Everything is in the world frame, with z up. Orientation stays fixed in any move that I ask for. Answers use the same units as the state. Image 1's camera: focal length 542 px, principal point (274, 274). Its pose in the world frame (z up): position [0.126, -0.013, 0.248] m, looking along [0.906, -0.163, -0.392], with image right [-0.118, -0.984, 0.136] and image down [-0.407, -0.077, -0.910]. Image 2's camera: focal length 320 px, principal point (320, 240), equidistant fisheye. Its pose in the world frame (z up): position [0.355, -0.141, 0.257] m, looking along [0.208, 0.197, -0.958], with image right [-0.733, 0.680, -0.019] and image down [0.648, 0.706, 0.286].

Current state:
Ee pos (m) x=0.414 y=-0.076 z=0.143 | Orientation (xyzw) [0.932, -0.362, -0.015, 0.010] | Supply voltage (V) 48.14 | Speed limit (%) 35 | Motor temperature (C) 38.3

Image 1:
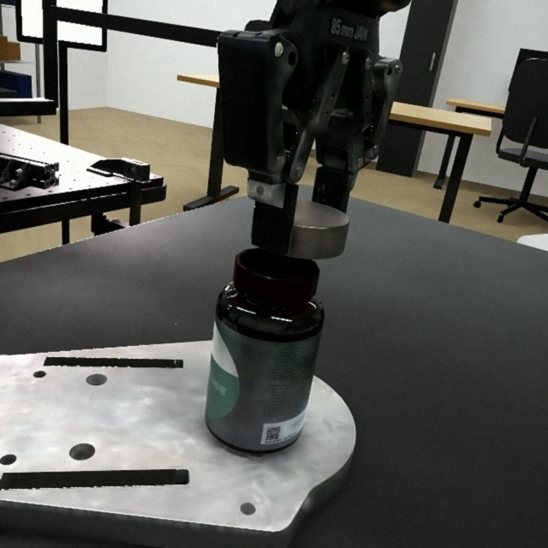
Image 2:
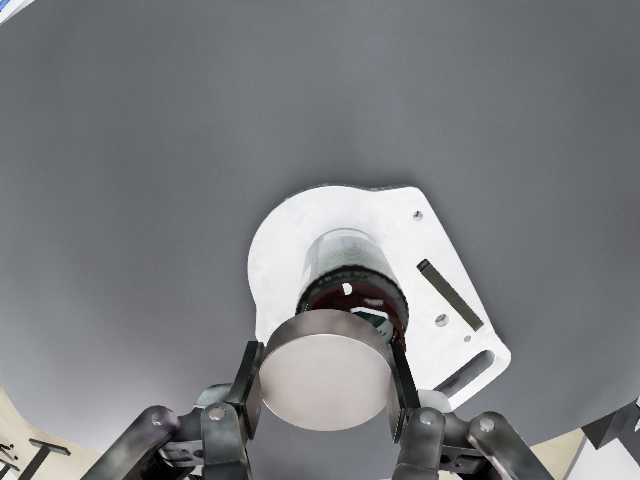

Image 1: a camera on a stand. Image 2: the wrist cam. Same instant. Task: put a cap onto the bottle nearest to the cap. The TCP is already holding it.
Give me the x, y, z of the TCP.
x=0.414 y=-0.076 z=0.143
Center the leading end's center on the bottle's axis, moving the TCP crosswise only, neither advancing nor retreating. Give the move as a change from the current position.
x=-0.009 y=0.011 z=0.000
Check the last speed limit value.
35%
